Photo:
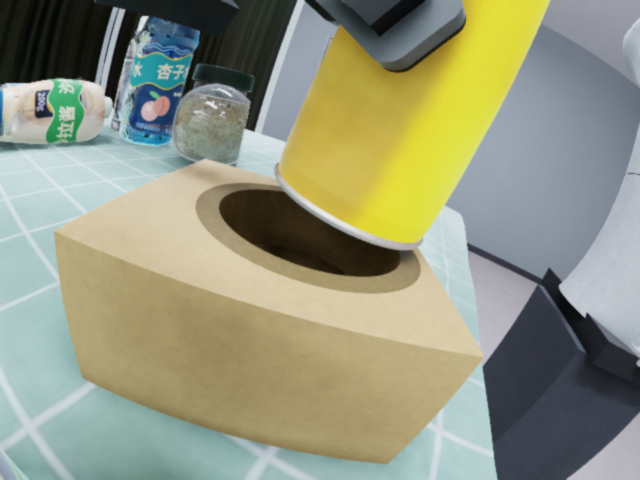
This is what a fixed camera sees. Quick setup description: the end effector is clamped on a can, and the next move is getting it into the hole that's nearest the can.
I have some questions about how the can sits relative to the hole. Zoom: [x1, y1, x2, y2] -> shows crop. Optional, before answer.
[150, 0, 510, 360]
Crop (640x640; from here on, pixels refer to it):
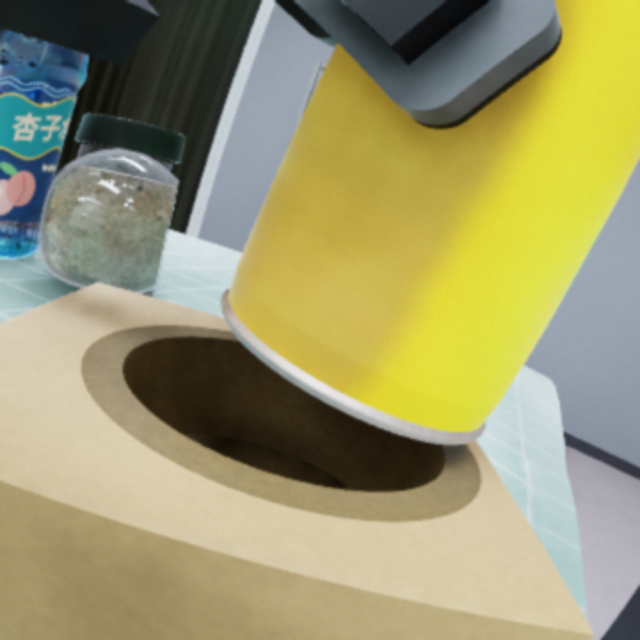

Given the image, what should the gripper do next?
Tilt the can's upper end 7.1° left and 4.4° away from the camera, pivoting on its bottom. Move the can 8.3 mm left and 9.2 mm toward the camera. Then push it straight in.

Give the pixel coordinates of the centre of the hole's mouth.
(289, 398)

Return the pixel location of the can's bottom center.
(356, 357)

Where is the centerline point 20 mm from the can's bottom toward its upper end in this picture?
(409, 254)

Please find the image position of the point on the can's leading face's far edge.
(364, 323)

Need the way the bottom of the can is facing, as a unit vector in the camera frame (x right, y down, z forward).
[-0.41, 0.80, 0.44]

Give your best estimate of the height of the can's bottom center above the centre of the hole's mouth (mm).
7.8 mm

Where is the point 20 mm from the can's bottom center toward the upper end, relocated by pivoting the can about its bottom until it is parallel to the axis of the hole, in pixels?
(395, 247)

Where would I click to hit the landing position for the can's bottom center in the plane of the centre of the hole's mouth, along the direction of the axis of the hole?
(341, 398)
